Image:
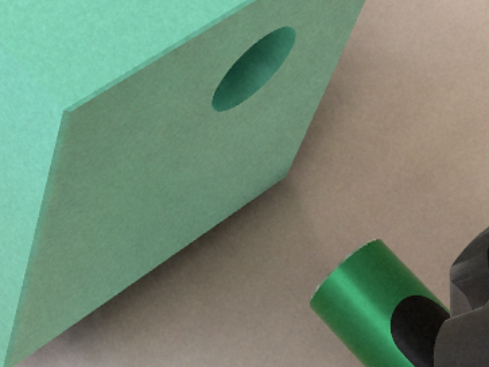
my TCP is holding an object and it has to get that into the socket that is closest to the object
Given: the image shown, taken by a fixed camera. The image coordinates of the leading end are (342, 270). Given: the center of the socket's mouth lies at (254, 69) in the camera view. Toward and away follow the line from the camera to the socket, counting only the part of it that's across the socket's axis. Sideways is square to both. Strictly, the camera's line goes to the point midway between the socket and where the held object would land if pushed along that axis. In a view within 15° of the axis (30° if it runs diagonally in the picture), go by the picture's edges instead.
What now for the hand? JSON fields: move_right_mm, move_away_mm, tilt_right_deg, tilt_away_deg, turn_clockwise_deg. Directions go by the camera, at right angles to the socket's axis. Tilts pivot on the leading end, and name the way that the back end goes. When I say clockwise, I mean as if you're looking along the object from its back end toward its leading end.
{"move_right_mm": 13.1, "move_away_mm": -1.3, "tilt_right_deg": 1, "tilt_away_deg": 1, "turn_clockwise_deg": 0}
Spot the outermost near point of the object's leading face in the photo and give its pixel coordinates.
(334, 263)
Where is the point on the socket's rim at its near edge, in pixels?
(242, 55)
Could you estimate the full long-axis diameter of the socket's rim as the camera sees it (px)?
114 px
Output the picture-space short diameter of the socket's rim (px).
36 px
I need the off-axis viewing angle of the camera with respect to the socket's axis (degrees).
72°
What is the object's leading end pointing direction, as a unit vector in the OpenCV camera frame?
[-0.63, -0.66, 0.40]
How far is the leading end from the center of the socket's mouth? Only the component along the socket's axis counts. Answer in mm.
34 mm
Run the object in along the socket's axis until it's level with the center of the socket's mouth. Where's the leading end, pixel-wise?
(201, 125)
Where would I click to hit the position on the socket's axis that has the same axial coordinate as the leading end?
(399, 212)
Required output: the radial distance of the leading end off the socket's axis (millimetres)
13 mm
